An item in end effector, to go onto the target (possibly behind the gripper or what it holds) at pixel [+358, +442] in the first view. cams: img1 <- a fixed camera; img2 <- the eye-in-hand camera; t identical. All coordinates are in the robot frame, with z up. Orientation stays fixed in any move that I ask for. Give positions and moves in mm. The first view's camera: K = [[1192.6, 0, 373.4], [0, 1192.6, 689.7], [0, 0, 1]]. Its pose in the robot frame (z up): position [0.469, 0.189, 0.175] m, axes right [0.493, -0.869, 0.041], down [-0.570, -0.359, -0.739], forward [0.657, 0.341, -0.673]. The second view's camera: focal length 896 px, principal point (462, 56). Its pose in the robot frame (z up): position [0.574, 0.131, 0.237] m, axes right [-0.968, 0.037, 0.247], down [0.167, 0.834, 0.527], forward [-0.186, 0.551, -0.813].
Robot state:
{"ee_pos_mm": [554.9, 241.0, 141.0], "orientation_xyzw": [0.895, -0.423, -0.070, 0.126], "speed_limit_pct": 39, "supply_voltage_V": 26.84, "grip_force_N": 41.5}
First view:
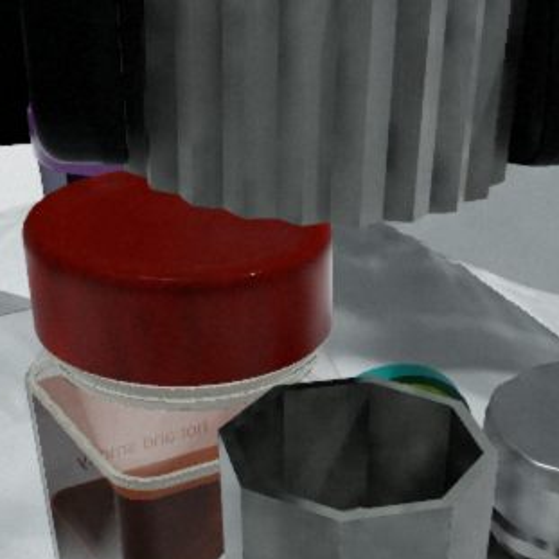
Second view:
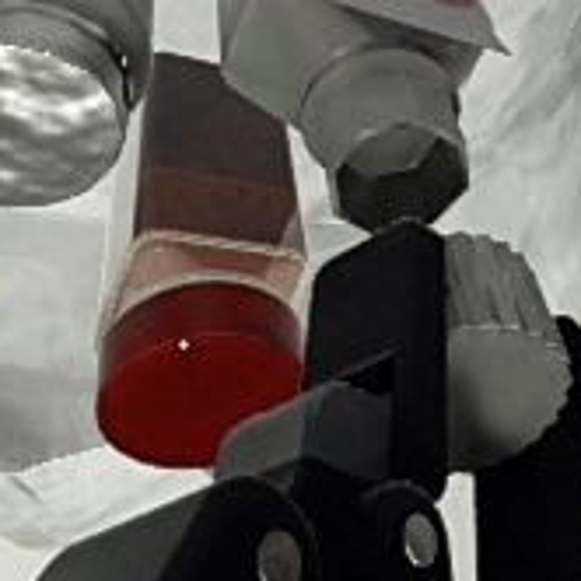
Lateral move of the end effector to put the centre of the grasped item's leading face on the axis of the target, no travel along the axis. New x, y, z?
[555.5, 235.8, 141.0]
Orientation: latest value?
[0.895, -0.423, -0.070, 0.126]
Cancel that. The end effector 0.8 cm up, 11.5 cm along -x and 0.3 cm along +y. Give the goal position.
[439.9, 244.0, 149.0]
